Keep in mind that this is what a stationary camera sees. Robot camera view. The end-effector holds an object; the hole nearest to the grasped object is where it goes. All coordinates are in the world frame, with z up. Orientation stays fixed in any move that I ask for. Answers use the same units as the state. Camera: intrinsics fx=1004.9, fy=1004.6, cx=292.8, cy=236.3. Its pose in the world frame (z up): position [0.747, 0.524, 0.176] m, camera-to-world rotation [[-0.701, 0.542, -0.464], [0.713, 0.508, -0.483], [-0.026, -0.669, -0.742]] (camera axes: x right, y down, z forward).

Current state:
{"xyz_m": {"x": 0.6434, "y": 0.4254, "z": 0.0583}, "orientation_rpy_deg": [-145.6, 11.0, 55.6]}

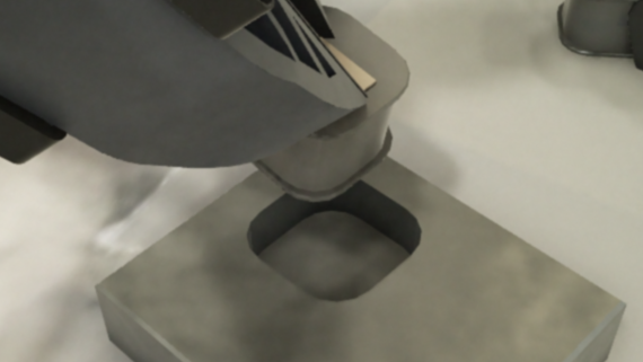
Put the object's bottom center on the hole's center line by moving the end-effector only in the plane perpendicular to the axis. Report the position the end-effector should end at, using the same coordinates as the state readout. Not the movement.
{"x": 0.6427, "y": 0.4308, "z": 0.0583}
